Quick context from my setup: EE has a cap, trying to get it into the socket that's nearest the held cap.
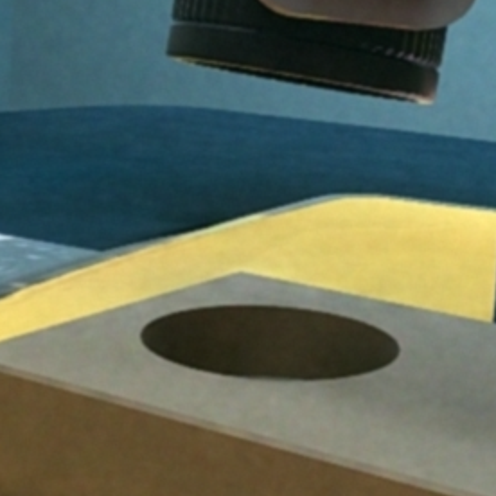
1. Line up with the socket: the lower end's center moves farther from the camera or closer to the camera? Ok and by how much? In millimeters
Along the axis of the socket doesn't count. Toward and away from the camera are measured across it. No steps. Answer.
farther, 11 mm
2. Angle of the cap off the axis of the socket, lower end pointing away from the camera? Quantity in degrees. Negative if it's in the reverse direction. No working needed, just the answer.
-5
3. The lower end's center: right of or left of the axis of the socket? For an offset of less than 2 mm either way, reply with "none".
none
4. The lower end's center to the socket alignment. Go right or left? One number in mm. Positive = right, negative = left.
-1
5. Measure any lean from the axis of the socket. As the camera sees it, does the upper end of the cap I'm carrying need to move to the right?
No
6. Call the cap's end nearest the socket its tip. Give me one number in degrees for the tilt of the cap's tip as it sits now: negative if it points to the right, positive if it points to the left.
+5°
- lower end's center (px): [301, 81]
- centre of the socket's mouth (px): [272, 338]
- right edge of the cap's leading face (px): [433, 104]
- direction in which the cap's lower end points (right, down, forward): [-0.17, 0.98, 0.05]
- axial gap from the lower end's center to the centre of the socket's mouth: 33 mm
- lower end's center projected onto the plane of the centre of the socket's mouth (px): [278, 367]
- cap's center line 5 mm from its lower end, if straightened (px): [304, 36]
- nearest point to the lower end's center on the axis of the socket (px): [292, 75]
